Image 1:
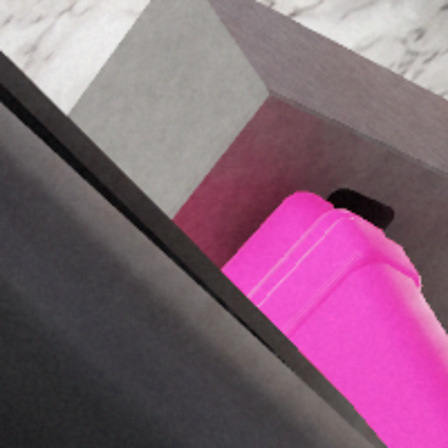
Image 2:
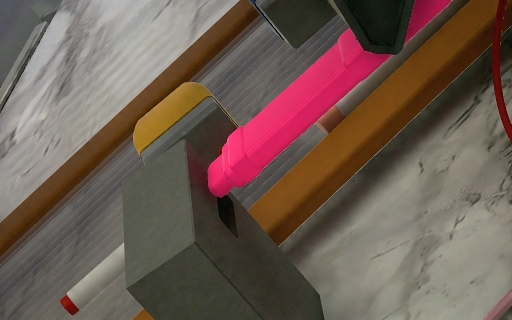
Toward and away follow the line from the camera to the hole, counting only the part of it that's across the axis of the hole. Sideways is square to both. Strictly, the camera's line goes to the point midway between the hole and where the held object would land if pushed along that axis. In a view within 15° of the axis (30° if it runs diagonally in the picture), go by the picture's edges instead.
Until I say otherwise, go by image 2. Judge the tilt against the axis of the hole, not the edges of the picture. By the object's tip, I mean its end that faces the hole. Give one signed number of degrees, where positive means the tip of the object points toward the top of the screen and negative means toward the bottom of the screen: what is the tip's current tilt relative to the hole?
-7
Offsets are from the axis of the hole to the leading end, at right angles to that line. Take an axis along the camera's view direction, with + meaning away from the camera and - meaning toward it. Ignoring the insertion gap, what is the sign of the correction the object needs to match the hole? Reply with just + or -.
+
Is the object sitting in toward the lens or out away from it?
in
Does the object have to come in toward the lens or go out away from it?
out
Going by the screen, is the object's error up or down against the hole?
The error is up on the screen.
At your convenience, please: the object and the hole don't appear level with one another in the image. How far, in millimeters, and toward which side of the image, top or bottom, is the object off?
Toward the top, 9.9 mm
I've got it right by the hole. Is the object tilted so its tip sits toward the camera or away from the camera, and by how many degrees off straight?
Tip away from the camera, 2°
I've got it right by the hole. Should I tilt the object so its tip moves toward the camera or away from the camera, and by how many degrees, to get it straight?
Tip toward the camera, 2°
